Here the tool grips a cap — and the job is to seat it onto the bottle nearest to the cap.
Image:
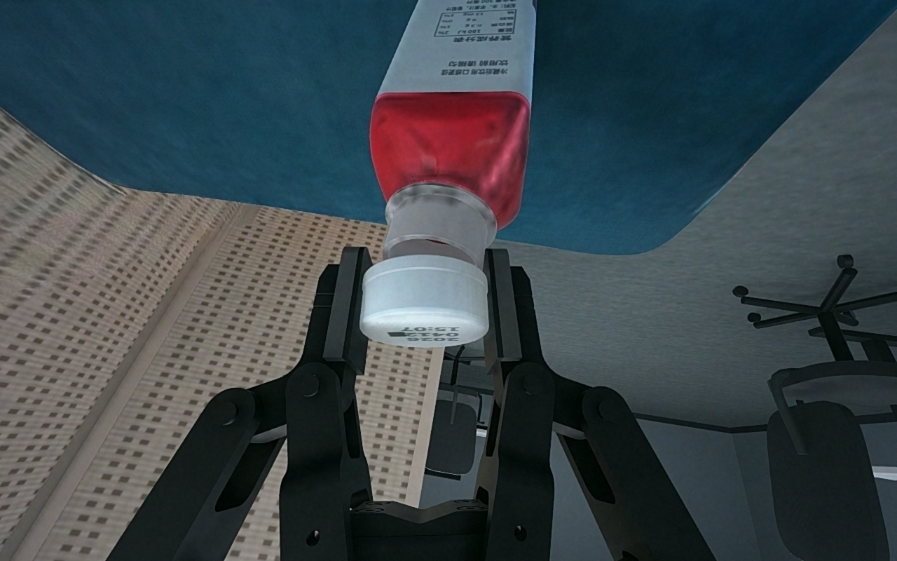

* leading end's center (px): (426, 283)
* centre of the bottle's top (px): (432, 265)
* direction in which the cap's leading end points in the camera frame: [-0.01, -0.91, 0.42]
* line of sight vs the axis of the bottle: 60.1°
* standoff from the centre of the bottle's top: 6 mm
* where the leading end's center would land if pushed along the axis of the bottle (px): (429, 267)

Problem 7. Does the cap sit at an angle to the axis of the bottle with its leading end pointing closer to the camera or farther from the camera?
closer

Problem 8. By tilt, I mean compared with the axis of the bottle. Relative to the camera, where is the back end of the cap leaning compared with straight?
Away from the camera

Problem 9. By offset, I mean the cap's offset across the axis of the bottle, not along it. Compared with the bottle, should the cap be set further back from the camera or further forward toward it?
Further forward

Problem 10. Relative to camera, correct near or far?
Near

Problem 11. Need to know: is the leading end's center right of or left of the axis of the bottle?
left

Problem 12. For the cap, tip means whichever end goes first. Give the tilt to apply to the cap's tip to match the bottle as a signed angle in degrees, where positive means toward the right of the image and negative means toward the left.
+9.9°

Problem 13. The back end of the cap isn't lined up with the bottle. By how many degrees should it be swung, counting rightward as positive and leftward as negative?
-9.9°
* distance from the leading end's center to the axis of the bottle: 2 mm
